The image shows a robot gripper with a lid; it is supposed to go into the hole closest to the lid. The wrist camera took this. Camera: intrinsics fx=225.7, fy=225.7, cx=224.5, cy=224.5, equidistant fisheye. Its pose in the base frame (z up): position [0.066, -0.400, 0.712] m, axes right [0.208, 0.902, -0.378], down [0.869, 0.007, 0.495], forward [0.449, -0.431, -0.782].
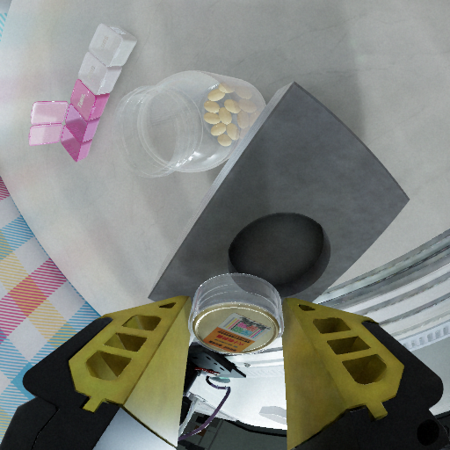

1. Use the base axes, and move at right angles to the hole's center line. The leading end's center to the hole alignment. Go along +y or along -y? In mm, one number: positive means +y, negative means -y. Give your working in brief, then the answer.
Move right ≈ 20.0 mm, along [0.05, 0.94, -0.34]
Move farther from the camera ≈ -20.2 mm, along [1.00, -0.05, 0.02]
y: 20.0 × 0.94 + -20.2 × -0.05 = 19.8 mm
Final answer: +19.8
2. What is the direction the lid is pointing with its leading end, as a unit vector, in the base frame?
[0.02, -0.31, -0.95]
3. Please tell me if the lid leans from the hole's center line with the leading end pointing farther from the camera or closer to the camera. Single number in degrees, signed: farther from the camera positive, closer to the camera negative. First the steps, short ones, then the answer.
Leading end at (237, 305)
10 mm back along its center line: (236, 323)
If it were straight, that would be at (236, 323)
The difference has a component of 0.2 px closer to the camera
At about 1.44 px/mm, that's 0.2 / 1.44 = 0.1 mm
Its tail end leans asin(0.1 / 10) = 1° that way, so its leading end points farther from the camera
Final answer: +1
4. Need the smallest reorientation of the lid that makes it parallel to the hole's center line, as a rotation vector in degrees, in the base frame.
[-2, 1, 0]
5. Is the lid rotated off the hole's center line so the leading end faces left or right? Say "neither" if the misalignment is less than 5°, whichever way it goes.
neither
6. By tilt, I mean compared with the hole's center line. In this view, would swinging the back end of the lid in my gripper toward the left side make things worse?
Yes
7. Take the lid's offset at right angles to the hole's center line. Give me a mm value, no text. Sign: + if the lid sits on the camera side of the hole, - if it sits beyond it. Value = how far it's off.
-20.2
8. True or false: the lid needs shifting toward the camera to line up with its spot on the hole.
True
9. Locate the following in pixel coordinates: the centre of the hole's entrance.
(280, 261)
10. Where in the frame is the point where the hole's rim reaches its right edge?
(330, 253)
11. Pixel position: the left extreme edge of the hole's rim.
(227, 267)
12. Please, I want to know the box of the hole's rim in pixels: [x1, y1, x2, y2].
[227, 212, 330, 298]
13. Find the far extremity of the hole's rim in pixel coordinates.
(281, 297)
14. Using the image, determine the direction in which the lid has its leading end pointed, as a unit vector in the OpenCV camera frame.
[0.08, -0.46, 0.89]
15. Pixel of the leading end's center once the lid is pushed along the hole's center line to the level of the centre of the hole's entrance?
(237, 300)
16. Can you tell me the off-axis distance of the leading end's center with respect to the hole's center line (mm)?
28.4 mm
